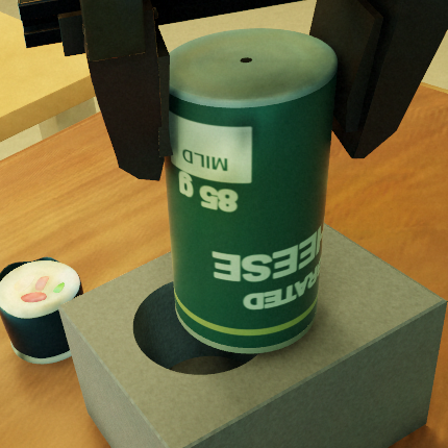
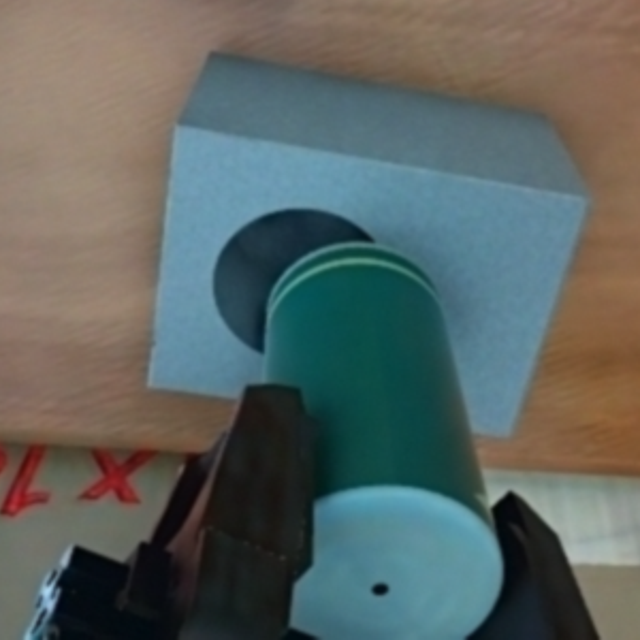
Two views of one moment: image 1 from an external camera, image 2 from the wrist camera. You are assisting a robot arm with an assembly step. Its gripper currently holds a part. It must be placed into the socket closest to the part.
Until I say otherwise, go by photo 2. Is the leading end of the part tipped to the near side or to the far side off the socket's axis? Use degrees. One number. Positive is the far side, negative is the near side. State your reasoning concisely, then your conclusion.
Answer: If it were straight, the part would be seen about 32° from end-on
It's seen about 33° from end-on
Its rear end leans 33 - 32 = 1° to the far side, so its leading end points to the near side
So: -1
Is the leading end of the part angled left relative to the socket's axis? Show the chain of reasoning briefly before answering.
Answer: Leading end at (355, 317)
50 mm back along its center line: (367, 468)
If it were straight, that would be at (356, 464)
The difference has a component of 11.9 px right
At about 5.51 px/mm, that's 11.9 / 5.51 = 2.2 mm
Its rear end leans asin(2.2 / 50) = 3° that way, so its leading end points left
So: Yes
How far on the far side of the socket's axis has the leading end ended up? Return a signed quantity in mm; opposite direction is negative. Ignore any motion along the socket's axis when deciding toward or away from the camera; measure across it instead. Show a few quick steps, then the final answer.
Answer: Photo 2: leading end at (355, 317), socket at (302, 289)
Photo 1: leading end at (244, 304), socket at (200, 321)
Let g be the gap along the axis, d the offset away from photo 2's camera, and s the offset to the right in photo 2
s ≈ 12.1 mm
In photo 2 it looks 5.3 mm out along the axis: 0.51 g + 0.86 d - 0.05 s = 5.3
In photo 1 it looks 3.8 mm out along the axis: 0.7 g - 0.56 d + 0.44 s = 3.8
Solving: g = 2.2 mm, d = 5.5 mm
So: +5.5
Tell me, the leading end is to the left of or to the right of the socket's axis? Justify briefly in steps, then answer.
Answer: Leading end at (355, 317), socket at (302, 289)
Gap along the axis ≈ 2.2 mm
Pushed straight in, it lands at (355, 312)
Its miss has a component of 53.0 px right
Scale that way ≈ 4.38 px/mm
Offset = 53.0 / 4.38 = 12.1 mm
So: Right
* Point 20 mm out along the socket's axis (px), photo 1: (195, 271)
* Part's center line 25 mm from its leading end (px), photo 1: (244, 238)
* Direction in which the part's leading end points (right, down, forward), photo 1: [0.16, 0.80, 0.58]
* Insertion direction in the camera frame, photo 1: [0.21, 0.79, 0.58]
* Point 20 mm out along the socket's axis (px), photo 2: (298, 337)
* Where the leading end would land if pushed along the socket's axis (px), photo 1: (244, 310)
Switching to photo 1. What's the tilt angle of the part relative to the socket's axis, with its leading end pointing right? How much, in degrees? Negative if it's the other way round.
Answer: -3
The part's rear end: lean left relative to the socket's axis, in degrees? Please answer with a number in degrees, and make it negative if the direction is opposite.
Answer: -3
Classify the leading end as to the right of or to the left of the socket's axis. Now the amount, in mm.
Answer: Right, 12.8 mm
